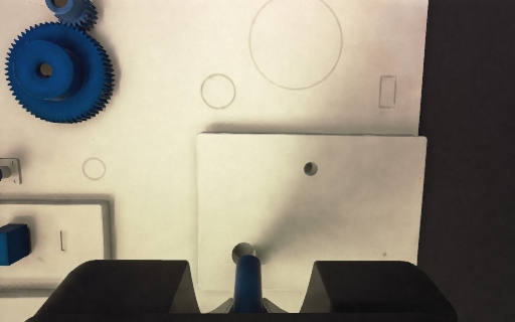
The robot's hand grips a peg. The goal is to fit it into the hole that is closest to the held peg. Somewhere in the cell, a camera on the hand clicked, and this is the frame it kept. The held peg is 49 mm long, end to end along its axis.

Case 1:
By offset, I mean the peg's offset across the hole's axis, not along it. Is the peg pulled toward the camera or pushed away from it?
pushed

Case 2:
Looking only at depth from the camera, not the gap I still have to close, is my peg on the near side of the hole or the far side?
It's on the far side.

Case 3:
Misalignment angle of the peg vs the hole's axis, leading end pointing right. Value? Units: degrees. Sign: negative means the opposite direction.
1

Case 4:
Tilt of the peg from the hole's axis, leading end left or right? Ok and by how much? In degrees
1° right

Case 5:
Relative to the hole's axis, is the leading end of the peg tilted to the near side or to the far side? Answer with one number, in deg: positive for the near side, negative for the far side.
14

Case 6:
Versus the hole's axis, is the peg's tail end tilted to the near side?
No

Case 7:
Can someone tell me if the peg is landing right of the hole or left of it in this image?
It's landing right of it.

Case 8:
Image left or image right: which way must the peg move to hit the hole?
Image left

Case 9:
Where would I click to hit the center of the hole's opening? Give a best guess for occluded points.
(243, 254)

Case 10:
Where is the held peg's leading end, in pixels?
(248, 264)

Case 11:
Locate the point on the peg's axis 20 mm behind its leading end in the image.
(248, 288)

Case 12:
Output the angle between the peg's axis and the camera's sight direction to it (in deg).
41

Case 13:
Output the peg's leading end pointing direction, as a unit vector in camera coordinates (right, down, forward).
[-0.02, -0.33, 0.94]

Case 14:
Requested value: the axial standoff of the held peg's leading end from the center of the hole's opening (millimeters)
5

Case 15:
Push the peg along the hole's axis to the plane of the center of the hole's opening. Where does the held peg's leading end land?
(248, 260)

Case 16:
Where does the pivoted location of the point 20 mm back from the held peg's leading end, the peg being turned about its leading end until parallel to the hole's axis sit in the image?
(248, 281)

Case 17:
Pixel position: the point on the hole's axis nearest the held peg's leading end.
(243, 258)

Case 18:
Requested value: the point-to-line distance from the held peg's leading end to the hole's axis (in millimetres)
5
